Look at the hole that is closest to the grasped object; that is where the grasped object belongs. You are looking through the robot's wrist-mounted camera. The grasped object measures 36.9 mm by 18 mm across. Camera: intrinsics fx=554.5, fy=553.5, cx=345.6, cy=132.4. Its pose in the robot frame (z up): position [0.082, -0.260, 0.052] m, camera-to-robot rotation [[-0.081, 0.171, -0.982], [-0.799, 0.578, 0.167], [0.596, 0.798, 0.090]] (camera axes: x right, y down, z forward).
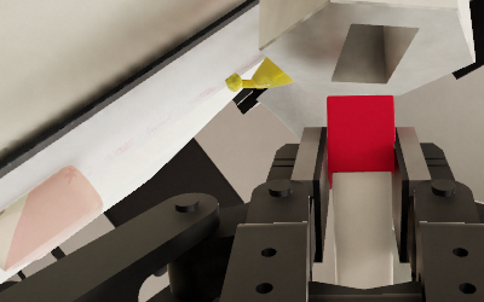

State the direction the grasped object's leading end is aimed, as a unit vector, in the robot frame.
[-0.38, -0.51, -0.77]
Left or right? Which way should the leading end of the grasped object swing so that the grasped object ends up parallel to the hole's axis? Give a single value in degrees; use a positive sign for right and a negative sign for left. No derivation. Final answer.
-1
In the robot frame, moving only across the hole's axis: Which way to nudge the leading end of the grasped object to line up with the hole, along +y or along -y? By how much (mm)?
-y, 5 mm
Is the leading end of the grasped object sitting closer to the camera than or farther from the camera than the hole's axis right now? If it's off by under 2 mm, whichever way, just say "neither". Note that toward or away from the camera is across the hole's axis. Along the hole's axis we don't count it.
farther
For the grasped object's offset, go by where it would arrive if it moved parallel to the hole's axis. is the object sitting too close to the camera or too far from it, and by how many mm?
too far from the camera, 4 mm
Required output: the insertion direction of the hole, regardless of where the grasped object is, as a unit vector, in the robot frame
[-0.48, -0.47, -0.74]
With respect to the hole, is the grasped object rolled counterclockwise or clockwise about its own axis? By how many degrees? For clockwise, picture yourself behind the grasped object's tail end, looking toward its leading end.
counterclockwise, 8°
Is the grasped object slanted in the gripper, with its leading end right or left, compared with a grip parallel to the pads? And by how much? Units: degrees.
left, 1°
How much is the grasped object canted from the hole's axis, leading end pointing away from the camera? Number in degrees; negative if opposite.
-6
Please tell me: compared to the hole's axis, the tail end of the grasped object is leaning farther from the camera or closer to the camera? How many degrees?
farther, 6°
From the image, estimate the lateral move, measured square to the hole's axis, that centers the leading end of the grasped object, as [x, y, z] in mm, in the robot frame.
[3.2, -5.2, 1.3]
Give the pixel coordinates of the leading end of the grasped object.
(357, 112)
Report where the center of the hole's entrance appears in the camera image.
(370, 57)
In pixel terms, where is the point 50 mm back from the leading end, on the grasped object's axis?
(361, 285)
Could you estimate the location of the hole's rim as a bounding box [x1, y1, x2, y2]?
[330, 23, 420, 84]
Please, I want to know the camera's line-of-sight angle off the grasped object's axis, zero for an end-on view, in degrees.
75°
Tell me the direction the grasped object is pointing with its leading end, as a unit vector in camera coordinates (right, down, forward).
[-0.02, -0.97, 0.22]
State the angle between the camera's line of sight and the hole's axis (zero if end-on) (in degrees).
64°
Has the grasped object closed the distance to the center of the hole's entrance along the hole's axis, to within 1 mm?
no
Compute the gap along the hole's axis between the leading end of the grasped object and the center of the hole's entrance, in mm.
16 mm
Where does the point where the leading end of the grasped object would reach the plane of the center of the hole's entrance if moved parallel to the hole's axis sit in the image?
(355, 63)
